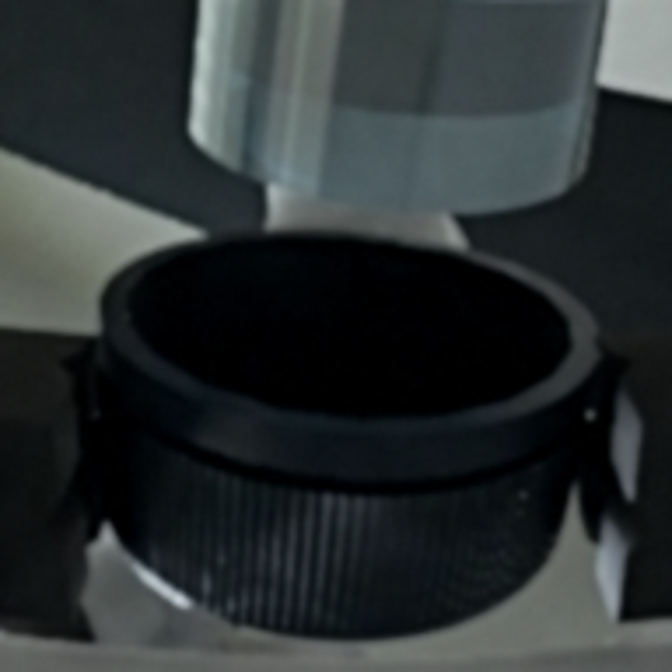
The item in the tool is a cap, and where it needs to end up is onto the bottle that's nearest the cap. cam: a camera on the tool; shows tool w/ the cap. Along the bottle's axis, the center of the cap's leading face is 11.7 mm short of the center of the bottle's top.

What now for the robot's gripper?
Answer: Tilt the cap's tail end 4 degrees farther from the camera, pivoting on its leading end. Move the cap 1.4 mm right and 9.6 mm farther from the camera. Then push it straight on.
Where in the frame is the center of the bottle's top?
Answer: (389, 136)
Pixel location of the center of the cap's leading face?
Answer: (350, 310)
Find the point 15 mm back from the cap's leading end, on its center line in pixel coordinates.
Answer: (335, 470)
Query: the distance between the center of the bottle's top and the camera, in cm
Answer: 9.7 cm
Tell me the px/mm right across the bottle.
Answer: 12.1
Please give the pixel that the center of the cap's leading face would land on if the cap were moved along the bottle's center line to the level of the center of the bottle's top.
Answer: (366, 174)
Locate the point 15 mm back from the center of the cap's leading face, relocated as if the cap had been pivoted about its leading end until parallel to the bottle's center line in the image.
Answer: (331, 463)
